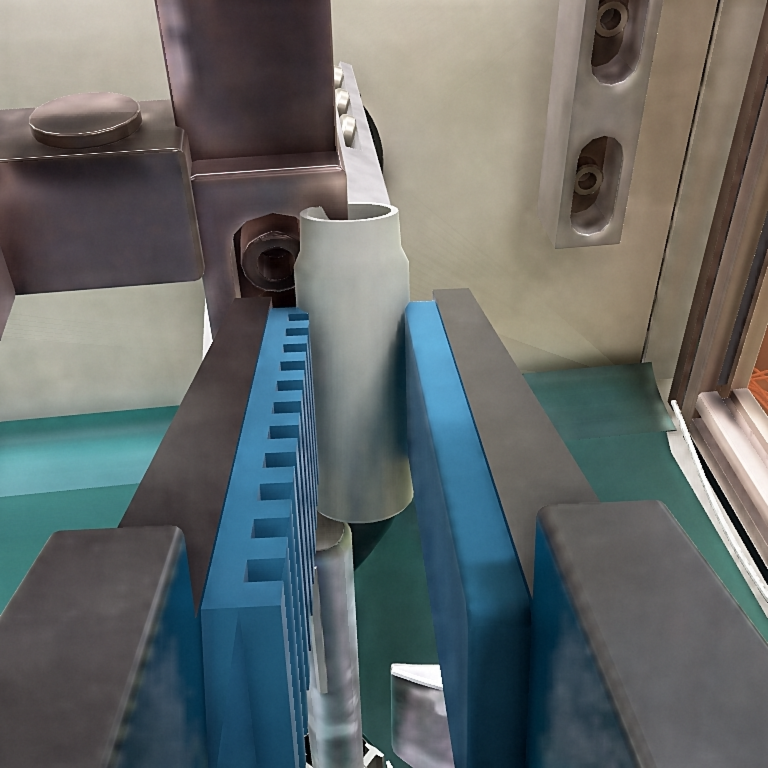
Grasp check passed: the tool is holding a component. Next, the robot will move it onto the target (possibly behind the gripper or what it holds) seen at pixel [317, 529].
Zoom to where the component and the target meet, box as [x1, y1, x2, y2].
[180, 200, 610, 630]
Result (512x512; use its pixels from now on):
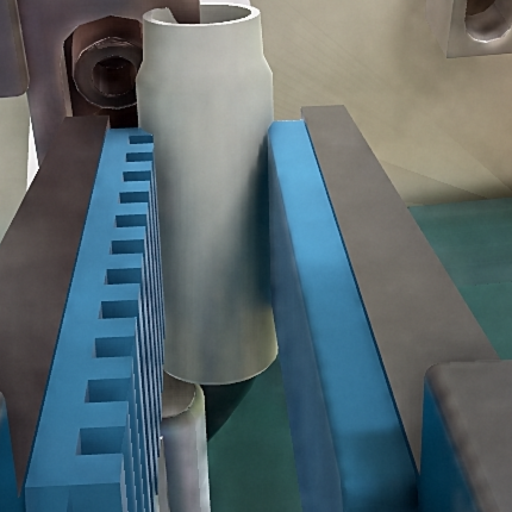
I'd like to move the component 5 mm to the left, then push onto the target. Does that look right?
Not yet. Swing the component's rear end 17 degrees toward the viewer, pivoting on its lower end. Then make that move, and guide it straight on.
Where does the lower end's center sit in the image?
[216, 355]
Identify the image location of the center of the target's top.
[163, 392]
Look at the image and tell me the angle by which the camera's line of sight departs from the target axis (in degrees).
42
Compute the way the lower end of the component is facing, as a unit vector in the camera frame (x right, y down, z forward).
[0.03, 0.93, 0.38]
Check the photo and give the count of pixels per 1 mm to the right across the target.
11.0
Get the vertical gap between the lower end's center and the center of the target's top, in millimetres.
4
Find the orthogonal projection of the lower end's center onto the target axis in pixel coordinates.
[160, 360]
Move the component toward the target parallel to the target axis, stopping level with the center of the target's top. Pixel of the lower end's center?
[217, 386]
